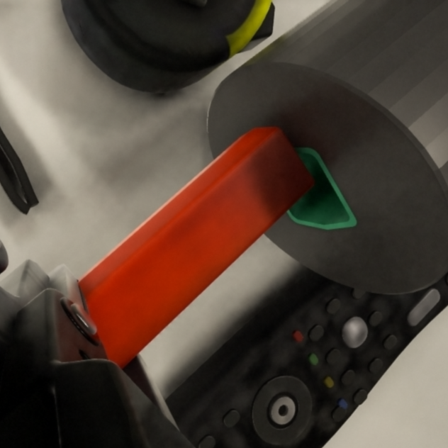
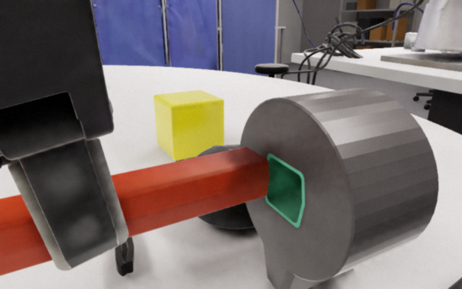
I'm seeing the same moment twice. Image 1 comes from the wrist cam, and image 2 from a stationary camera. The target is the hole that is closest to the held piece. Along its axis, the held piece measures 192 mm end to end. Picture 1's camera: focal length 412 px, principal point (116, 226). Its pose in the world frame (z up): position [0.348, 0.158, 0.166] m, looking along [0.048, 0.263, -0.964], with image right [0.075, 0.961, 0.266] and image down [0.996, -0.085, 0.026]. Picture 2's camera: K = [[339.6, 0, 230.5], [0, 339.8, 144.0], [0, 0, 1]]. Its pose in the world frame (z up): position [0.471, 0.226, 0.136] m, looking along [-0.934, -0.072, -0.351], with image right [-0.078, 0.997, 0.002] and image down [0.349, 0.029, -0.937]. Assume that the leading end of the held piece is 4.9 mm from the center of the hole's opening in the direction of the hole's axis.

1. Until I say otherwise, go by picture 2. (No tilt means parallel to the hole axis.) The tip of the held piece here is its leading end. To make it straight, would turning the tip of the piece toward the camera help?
Yes
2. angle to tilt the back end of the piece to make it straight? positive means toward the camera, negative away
-2°
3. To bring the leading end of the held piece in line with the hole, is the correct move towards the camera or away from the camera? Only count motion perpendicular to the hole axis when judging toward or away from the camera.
towards
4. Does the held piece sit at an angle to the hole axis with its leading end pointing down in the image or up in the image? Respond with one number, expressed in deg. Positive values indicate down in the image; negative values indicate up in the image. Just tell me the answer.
-1
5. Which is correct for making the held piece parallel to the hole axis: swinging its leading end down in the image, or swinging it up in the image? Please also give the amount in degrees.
down, 1°
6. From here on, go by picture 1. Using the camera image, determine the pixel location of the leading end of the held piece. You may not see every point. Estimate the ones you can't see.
(275, 159)
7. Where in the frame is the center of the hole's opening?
(302, 189)
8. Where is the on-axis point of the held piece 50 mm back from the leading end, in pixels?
(131, 291)
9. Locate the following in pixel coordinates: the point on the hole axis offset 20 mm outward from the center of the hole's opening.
(251, 234)
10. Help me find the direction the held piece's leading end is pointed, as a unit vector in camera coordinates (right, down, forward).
[0.74, -0.64, 0.19]
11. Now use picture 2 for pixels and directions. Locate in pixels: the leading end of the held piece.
(255, 170)
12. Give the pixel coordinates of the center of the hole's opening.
(282, 189)
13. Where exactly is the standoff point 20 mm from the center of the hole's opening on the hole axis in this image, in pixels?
(239, 201)
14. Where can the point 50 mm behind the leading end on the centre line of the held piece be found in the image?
(139, 200)
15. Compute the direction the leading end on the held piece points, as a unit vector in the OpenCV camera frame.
[0.86, -0.17, 0.48]
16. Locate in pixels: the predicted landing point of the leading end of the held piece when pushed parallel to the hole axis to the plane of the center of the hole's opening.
(265, 168)
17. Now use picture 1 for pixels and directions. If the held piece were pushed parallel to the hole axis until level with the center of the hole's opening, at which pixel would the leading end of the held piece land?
(289, 148)
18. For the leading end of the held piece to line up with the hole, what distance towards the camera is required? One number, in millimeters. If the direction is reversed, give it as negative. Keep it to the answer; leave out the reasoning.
-8.3
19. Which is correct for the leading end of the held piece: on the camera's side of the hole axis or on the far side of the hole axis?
camera's side
